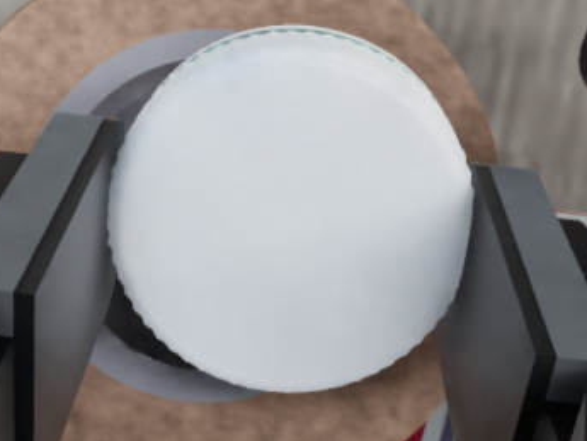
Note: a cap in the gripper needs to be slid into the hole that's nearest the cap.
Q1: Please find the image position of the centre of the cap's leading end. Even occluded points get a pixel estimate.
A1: (292, 192)

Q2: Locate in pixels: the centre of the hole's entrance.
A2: (210, 208)

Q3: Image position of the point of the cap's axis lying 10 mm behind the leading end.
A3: (291, 221)

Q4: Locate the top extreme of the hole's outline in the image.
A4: (212, 56)

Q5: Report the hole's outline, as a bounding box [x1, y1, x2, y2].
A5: [52, 58, 366, 368]

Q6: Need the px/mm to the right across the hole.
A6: 8.0

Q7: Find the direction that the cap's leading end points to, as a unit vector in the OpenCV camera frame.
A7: [0.02, -0.30, 0.95]

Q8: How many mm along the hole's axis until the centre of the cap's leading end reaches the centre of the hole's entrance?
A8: Unclear from nearly end-on: probably 1 to 15 mm. A look from the side would settle it.

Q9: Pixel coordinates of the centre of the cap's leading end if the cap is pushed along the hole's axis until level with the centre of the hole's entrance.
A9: (292, 210)

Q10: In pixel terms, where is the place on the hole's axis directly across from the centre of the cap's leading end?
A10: (202, 190)

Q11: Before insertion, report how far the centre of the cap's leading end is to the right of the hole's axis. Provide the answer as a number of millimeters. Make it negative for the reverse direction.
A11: 10.3

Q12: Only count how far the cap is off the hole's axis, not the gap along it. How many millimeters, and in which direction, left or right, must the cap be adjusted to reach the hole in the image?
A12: 10.3 mm, left

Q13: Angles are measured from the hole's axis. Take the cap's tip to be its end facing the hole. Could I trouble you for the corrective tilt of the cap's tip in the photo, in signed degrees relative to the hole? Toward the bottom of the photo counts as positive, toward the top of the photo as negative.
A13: +29°

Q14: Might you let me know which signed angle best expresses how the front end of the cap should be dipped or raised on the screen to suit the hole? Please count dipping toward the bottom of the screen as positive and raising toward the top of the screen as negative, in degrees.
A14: +29°
